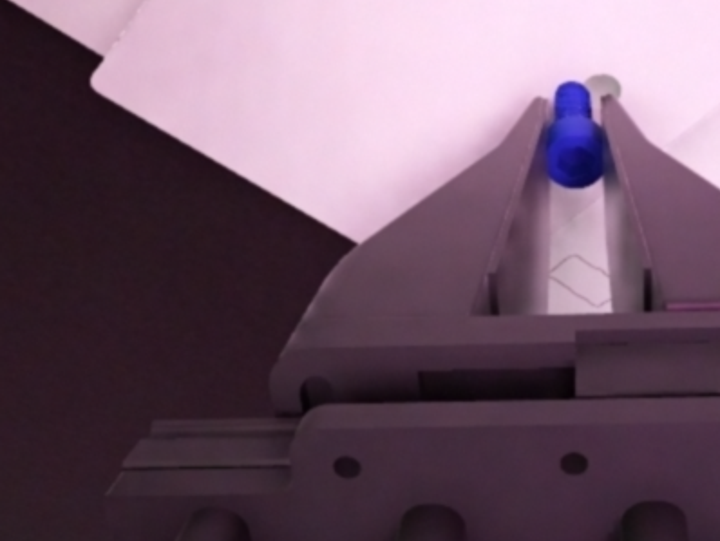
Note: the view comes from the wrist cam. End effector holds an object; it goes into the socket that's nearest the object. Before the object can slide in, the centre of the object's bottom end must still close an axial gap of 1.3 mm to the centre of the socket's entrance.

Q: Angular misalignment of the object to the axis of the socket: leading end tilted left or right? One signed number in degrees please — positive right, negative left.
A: 0.1
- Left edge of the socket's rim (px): [581, 93]
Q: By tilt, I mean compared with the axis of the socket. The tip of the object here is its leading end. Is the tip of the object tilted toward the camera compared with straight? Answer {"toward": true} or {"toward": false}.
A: {"toward": false}
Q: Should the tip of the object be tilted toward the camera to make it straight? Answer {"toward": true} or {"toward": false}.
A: {"toward": true}
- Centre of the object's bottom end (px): [572, 97]
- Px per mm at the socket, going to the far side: 3.7
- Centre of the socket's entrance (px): [601, 91]
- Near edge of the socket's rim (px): [599, 74]
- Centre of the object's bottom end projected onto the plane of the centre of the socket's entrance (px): [572, 93]
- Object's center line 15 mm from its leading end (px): [574, 129]
